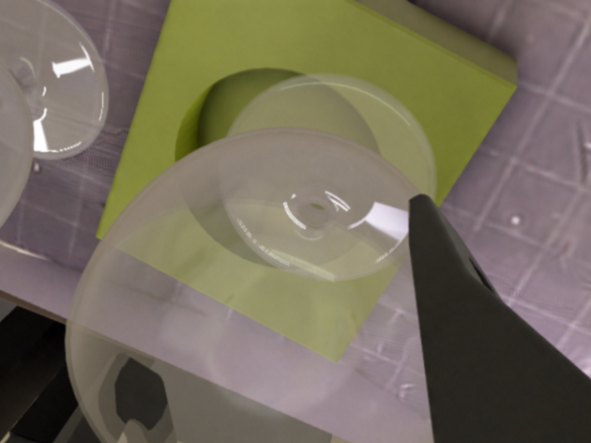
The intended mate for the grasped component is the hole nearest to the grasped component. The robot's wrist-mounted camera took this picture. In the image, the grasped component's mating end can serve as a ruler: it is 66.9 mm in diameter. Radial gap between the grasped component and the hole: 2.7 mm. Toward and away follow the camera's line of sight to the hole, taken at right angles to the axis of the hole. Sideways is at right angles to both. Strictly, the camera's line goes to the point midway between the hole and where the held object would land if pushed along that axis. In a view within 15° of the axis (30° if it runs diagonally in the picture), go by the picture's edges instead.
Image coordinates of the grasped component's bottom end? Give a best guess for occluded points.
(325, 182)
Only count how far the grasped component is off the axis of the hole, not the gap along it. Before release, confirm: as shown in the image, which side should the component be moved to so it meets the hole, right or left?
Left
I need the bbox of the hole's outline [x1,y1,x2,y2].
[174, 68, 383, 269]
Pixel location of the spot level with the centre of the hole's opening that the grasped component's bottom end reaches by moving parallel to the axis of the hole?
(335, 163)
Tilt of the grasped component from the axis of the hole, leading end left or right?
Left
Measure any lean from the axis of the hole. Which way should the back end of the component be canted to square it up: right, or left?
It should be canted left.
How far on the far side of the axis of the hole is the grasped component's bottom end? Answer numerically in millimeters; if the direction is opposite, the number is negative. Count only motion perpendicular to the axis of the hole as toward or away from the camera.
-15.2
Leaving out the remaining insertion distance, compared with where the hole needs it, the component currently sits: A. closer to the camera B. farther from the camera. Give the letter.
A
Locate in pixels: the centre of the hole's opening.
(276, 175)
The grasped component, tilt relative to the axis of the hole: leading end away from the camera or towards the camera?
Away
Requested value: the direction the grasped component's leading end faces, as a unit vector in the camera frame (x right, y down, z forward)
[0.17, -0.45, 0.88]
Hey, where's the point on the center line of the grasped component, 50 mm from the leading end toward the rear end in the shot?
(301, 252)
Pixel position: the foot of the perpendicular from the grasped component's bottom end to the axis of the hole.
(262, 195)
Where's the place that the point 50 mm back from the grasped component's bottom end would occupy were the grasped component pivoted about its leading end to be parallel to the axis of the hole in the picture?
(283, 264)
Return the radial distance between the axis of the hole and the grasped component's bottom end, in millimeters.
21.2 mm
